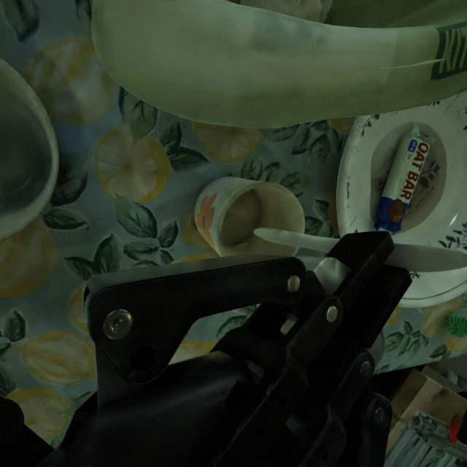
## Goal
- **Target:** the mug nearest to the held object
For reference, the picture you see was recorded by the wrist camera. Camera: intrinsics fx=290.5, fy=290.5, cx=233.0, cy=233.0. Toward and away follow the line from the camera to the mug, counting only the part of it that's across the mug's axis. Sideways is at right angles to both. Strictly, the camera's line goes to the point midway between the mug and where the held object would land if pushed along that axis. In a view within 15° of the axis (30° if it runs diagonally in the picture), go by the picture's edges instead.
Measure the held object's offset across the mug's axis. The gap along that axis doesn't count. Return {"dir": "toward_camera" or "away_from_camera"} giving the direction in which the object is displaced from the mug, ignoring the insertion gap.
{"dir": "toward_camera"}
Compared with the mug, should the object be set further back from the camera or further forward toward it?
Further back
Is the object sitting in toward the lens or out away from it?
in
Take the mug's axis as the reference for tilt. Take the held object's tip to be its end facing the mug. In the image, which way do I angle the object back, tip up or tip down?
Tip up
